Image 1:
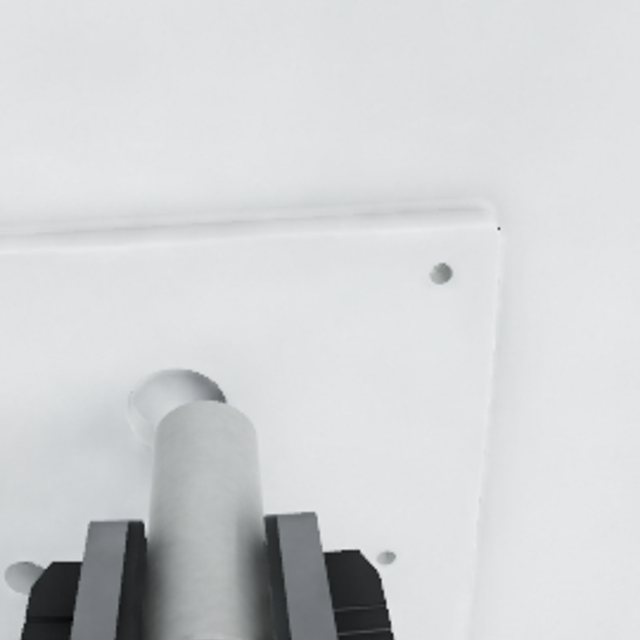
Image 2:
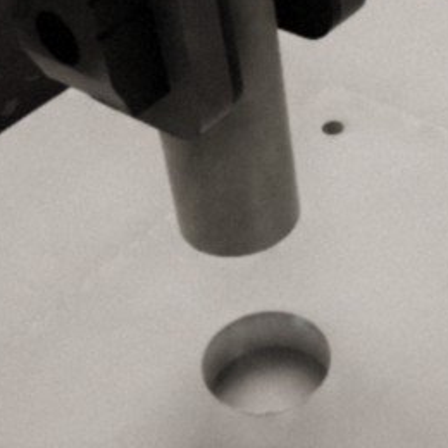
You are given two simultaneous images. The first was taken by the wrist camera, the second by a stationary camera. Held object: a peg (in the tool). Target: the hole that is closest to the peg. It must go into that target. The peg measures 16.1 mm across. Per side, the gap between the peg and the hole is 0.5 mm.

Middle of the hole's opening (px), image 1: (177, 412)
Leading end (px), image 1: (205, 442)
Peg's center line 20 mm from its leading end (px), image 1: (206, 525)
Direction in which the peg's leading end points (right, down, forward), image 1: [-0.05, -0.41, 0.91]
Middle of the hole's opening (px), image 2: (266, 359)
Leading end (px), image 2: (239, 216)
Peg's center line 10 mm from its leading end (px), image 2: (229, 157)
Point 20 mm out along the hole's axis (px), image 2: (250, 249)
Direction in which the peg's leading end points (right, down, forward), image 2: [0.08, 0.83, 0.55]
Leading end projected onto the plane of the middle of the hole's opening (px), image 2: (254, 315)
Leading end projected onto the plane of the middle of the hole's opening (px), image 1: (203, 378)
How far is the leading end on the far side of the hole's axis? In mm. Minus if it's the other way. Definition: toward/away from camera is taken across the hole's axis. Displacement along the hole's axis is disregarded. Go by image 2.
8
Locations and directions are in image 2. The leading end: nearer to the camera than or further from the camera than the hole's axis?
Further
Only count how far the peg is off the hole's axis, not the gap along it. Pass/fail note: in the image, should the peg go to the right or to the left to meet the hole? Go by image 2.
To the right
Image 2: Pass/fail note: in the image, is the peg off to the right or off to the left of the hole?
Off to the left
